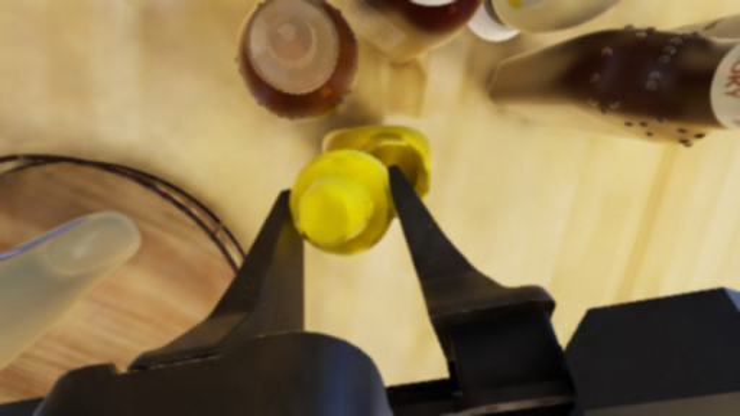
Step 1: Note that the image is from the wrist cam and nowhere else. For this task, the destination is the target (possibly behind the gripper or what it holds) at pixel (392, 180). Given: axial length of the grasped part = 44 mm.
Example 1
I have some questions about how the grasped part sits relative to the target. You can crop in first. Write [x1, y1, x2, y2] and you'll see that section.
[220, 40, 470, 290]
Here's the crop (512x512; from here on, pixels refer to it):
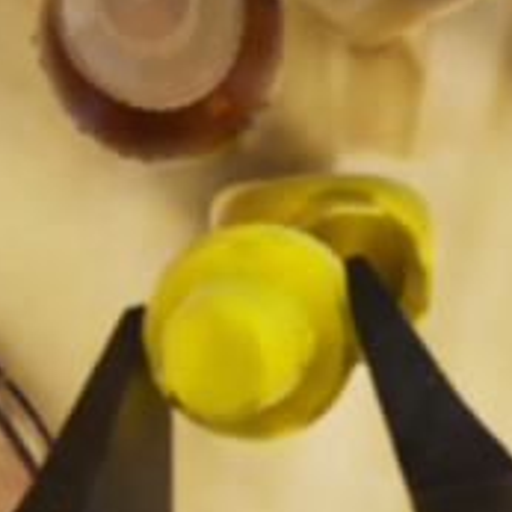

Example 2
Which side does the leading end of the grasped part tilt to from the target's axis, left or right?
right

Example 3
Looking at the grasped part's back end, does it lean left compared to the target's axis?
yes

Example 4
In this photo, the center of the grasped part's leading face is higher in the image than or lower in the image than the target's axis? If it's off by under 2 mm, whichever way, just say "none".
lower

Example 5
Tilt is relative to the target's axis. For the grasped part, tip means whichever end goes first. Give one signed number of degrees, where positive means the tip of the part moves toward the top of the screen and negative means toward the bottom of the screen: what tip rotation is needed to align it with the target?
6

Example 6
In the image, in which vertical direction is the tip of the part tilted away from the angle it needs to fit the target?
Down
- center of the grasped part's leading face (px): (264, 324)
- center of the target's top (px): (352, 287)
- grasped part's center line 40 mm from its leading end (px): (219, 358)
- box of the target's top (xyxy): [272, 205, 431, 365]
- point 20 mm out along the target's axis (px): (372, 307)
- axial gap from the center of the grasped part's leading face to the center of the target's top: 6.7 mm
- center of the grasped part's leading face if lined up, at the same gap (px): (358, 293)
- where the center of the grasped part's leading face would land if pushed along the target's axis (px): (261, 317)
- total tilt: 15°
